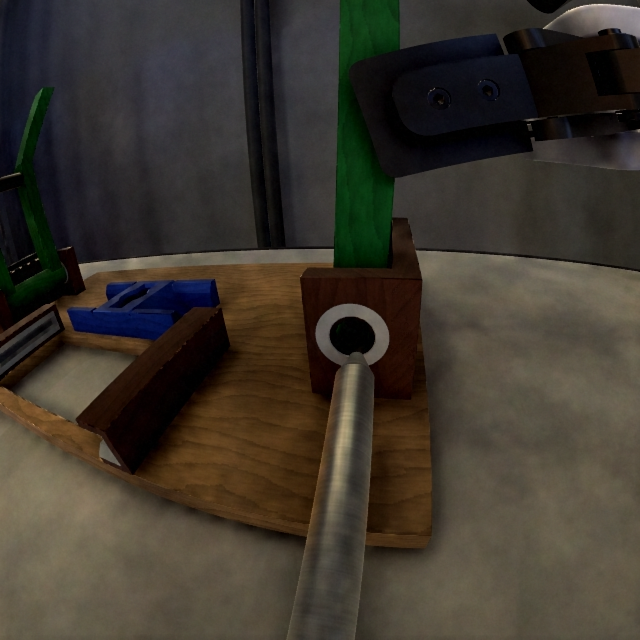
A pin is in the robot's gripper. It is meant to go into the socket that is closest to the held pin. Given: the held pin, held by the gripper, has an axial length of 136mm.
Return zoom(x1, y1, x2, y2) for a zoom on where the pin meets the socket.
zoom(240, 270, 450, 480)
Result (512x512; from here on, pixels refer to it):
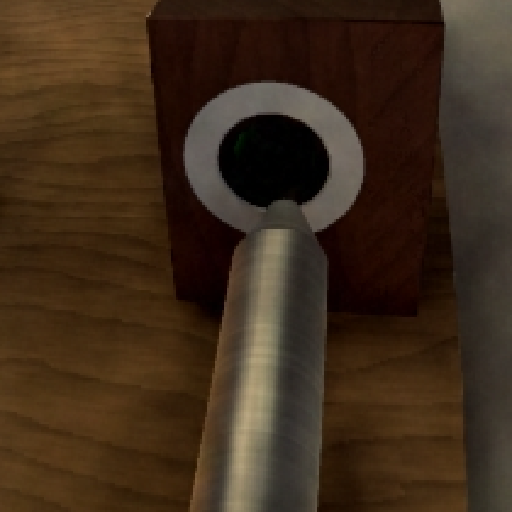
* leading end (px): [284, 211]
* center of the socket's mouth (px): [272, 163]
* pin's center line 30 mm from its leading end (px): [259, 464]
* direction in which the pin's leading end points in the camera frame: [0.15, -0.54, 0.83]
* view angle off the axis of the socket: 32°
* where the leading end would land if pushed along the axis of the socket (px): [295, 154]
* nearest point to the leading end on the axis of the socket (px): [259, 221]
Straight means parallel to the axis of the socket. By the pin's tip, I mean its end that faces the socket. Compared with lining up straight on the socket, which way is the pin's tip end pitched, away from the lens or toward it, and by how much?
Toward the lens, 4°
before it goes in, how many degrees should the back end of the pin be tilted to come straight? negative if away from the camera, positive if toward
+4°
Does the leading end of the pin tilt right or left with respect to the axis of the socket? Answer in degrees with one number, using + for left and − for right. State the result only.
+4
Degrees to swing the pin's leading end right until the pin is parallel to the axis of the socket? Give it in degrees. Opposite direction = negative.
+4
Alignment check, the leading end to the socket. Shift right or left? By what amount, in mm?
left, 2 mm
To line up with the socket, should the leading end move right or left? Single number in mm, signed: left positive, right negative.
+2
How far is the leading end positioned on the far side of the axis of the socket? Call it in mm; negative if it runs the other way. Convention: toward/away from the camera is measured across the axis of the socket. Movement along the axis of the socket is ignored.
-2
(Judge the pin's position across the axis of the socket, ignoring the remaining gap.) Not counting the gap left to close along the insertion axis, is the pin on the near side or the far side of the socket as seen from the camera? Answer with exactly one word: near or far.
near
